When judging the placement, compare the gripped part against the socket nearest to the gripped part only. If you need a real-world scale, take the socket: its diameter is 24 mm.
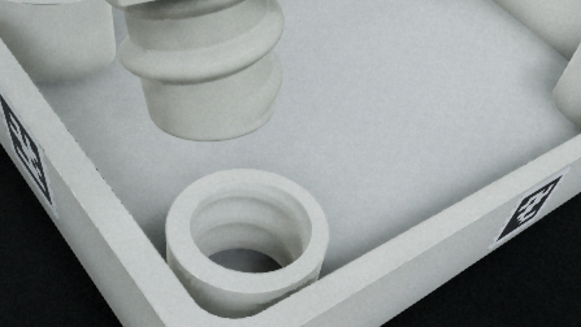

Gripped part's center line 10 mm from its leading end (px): [205, 54]
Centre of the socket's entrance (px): [252, 224]
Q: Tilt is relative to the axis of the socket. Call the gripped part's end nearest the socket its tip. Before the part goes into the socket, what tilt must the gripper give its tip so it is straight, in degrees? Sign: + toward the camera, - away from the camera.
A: -9°
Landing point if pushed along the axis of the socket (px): [210, 223]
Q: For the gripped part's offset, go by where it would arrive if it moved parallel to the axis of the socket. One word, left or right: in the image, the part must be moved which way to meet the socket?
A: right
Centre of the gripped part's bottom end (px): [215, 110]
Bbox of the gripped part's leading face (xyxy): [150, 80, 277, 145]
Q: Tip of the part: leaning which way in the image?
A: Right
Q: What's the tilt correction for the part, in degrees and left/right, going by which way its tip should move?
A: 10° left
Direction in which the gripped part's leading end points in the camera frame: [-0.09, 0.74, 0.67]
